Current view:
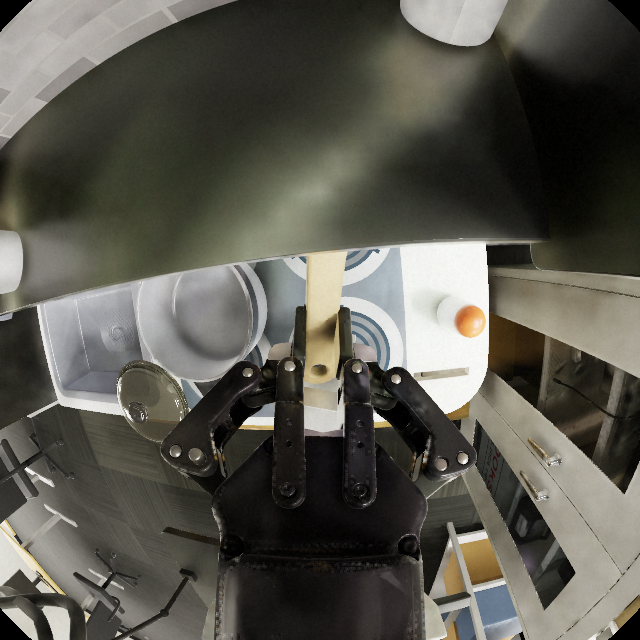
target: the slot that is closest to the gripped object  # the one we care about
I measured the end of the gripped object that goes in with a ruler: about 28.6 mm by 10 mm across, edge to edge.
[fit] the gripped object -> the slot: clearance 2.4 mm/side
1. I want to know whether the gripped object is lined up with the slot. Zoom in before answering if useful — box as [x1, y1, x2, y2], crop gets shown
[240, 250, 420, 430]
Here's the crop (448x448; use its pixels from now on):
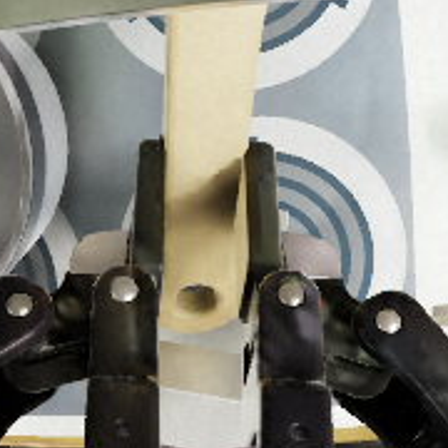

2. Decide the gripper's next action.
Roll the gripped object 16° clockwise, as seen from its tail end. Then guide it straight in.

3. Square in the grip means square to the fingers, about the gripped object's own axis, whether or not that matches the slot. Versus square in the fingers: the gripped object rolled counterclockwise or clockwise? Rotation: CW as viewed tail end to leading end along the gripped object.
Counterclockwise
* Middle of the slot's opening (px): [190, 324]
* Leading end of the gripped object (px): [191, 321]
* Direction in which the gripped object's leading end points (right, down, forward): [-0.05, 0.78, 0.63]
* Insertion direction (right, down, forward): [-0.07, 0.77, 0.63]
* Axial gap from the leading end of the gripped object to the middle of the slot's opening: 0.4 mm
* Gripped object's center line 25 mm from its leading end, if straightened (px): [197, 261]
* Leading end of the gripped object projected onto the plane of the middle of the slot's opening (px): [191, 322]
